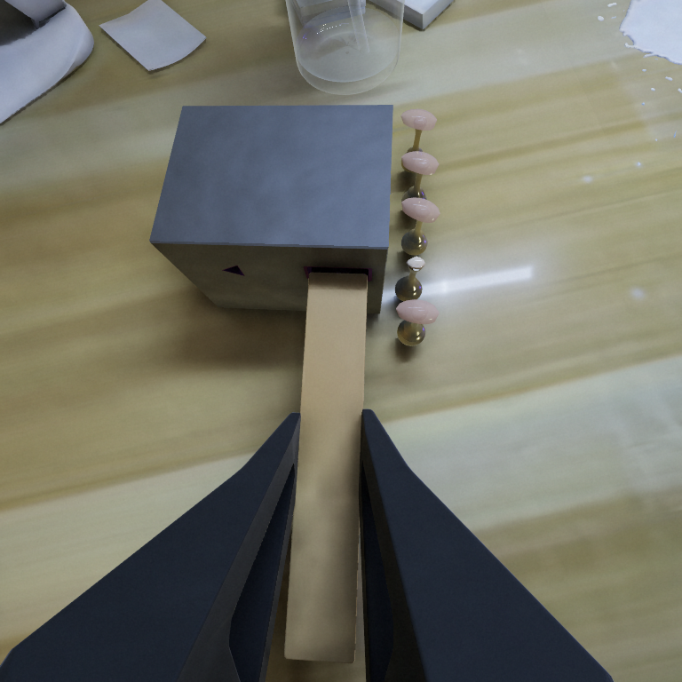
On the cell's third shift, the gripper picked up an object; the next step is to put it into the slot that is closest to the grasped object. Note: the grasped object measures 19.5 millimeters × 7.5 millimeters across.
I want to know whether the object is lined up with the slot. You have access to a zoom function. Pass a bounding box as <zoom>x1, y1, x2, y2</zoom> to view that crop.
<zoom>170, 220, 470, 520</zoom>
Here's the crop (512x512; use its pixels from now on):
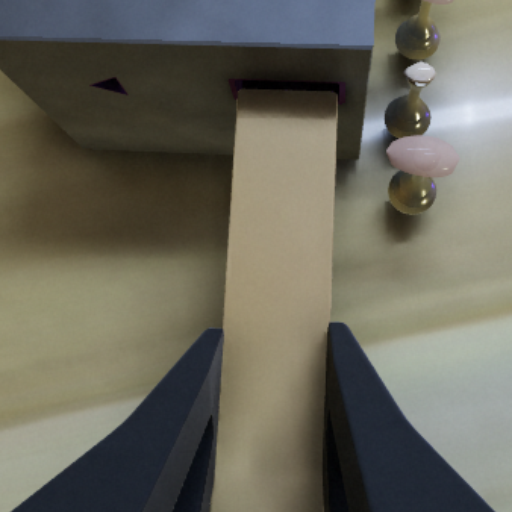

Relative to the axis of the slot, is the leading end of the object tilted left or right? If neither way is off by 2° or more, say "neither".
neither

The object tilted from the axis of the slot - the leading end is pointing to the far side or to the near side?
near side

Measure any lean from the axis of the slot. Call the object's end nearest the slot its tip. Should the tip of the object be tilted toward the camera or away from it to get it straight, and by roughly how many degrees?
Away from the camera, 5°

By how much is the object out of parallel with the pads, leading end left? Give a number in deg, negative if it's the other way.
0

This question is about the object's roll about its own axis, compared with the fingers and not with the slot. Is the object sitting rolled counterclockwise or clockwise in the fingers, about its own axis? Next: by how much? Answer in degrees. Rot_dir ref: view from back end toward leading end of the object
counterclockwise, 2°
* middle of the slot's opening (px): (287, 91)
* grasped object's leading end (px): (288, 96)
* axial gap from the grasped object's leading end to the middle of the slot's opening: 1.1 mm
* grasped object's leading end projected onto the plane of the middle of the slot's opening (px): (288, 91)
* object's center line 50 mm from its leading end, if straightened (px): (269, 353)
